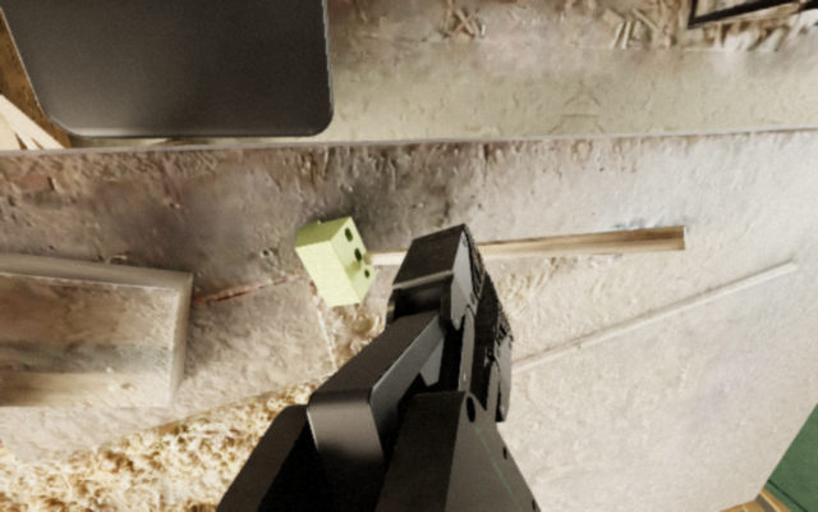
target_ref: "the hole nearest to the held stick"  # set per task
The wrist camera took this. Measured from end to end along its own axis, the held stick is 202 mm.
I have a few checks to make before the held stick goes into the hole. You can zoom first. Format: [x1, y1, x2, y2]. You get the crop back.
[330, 210, 460, 340]
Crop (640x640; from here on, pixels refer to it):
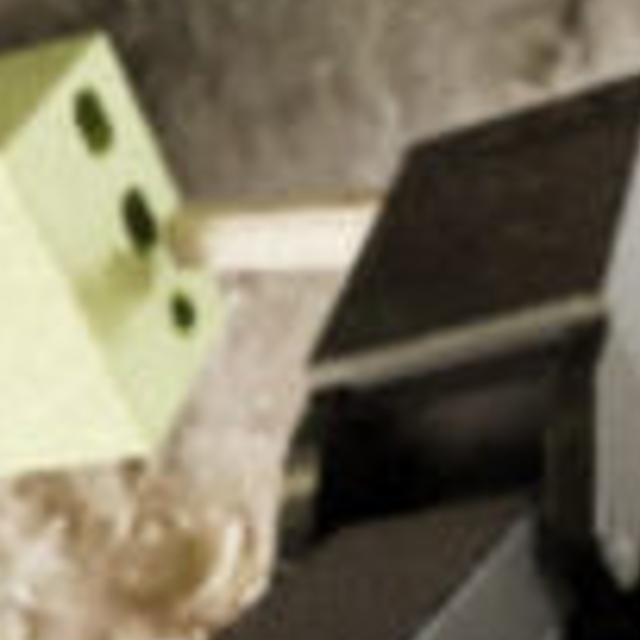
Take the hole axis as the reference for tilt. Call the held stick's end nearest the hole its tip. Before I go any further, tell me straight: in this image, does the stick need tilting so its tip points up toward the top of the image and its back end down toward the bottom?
No
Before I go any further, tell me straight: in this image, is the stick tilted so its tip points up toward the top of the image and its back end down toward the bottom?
Yes
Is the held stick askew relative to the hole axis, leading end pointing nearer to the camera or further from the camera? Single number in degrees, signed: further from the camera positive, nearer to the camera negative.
24
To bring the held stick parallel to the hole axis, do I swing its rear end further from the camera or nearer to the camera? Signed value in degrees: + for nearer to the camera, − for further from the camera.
-24
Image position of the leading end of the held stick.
(184, 239)
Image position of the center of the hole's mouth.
(139, 220)
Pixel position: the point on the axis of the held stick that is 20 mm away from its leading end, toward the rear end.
(263, 233)
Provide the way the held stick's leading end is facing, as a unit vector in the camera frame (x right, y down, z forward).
[-0.72, 0.05, 0.70]
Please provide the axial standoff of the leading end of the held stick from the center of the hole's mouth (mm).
6.5
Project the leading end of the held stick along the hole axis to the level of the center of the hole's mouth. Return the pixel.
(150, 245)
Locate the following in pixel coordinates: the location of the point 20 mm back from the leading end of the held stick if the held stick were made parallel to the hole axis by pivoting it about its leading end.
(292, 219)
